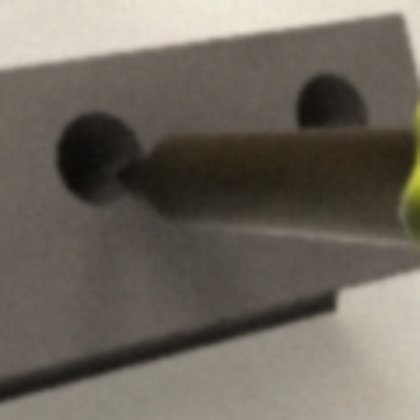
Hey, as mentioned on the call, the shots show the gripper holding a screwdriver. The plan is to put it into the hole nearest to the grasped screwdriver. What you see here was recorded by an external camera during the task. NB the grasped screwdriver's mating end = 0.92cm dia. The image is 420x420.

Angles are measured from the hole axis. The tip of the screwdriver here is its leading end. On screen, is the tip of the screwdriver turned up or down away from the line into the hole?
up
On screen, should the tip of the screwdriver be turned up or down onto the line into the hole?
down
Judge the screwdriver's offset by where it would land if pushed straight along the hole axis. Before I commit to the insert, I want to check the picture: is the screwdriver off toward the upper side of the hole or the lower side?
It's off toward the lower side in the picture.
